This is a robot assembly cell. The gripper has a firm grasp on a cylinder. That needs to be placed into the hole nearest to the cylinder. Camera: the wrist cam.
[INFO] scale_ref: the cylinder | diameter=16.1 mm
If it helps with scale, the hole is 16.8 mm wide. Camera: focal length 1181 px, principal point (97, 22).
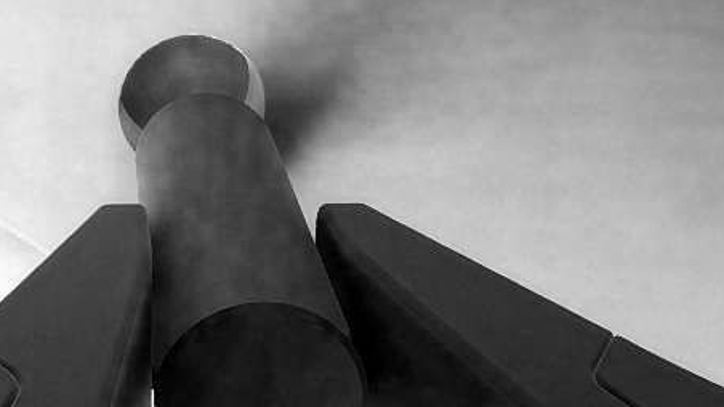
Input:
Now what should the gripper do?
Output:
Swing the cylinder's back end 4 degrees toward the viewer, pivoting on its leading end. Move the cylinder 5.8 mm toward the viewer. Then push it straight in.

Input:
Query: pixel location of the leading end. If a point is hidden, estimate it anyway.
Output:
(205, 158)

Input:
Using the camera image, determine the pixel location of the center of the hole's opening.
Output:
(192, 106)

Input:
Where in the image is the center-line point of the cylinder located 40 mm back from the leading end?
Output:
(246, 338)

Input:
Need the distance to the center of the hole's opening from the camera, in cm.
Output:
13.8 cm

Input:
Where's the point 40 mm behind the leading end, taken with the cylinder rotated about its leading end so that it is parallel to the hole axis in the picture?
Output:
(251, 303)

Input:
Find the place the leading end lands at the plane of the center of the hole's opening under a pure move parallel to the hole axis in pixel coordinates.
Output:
(203, 153)
